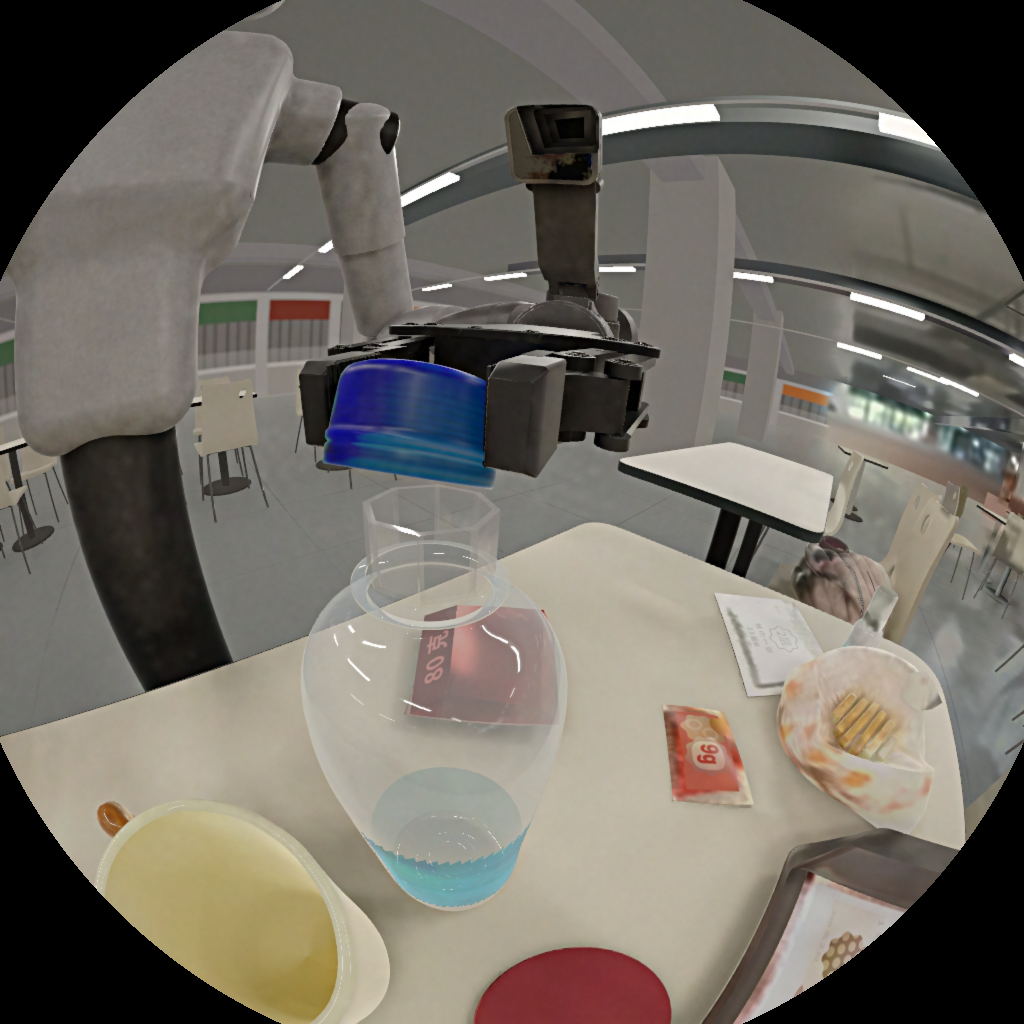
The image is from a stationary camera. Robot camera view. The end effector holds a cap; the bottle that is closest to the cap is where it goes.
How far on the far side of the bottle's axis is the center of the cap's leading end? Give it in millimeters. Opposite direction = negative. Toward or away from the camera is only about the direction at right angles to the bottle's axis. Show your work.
Lower end at (407, 476), bottle at (429, 505)
Gap along the axis ≈ 5.9 mm
Pushed straight on, it lands at (407, 506)
Its miss has a component of 0.6 px closer to the camera
Scale that way ≈ 1.95 px/mm
Offset = 0.6 / 1.95 = 0.3 mm
Final answer: -0.3

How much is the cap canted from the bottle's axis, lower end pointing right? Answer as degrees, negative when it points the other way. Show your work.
Lower end at (407, 476)
10 mm back along its center line: (417, 421)
If it were straight, that would be at (408, 420)
The difference has a component of 8.5 px right
At about 5.61 px/mm, that's 8.5 / 5.61 = 1.5 mm
Its rear end leans asin(1.5 / 10) = 9° that way, so its lower end points left
Final answer: -9

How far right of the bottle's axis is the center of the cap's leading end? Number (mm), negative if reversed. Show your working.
Lower end at (407, 476), bottle at (429, 505)
Gap along the axis ≈ 5.9 mm
Pushed straight on, it lands at (407, 506)
Its miss has a component of 22.2 px left
Scale that way ≈ 5.35 px/mm
Offset = 22.2 / 5.35 = 4.1 mm
Final answer: -4.1

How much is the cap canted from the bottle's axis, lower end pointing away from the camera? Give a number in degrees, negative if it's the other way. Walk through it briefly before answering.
If it were straight, the cap would be seen about 73° from end-on
It's seen about 90° from end-on
Its rear end leans 90 - 73 = 17° farther from the camera, so its lower end points closer to the camera
Final answer: -17
